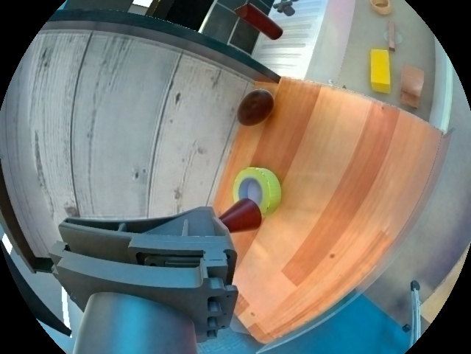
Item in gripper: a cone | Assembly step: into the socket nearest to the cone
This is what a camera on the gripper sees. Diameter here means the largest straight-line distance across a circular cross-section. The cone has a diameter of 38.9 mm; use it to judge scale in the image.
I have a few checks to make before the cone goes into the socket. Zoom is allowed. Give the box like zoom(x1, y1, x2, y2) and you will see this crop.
zoom(190, 150, 310, 270)
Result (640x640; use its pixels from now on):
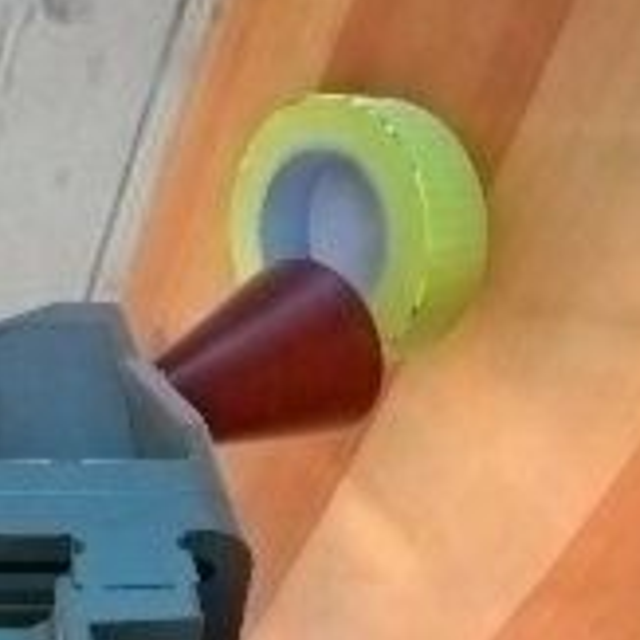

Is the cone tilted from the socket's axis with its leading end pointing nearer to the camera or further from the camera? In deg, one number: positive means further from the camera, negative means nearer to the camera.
3

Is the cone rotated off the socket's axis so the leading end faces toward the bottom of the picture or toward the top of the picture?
up

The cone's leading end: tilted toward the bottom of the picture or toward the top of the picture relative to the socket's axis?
up

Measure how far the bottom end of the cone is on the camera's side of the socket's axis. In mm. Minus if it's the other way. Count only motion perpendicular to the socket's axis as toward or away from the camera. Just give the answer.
10.1

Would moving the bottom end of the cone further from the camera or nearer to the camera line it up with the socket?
further
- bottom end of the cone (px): (310, 346)
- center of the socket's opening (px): (317, 234)
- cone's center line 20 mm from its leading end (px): (243, 374)
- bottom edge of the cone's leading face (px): (330, 433)
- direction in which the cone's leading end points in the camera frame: [0.69, -0.12, 0.71]
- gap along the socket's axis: 16.6 mm
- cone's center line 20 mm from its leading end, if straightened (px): (237, 359)
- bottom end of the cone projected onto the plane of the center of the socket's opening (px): (363, 335)
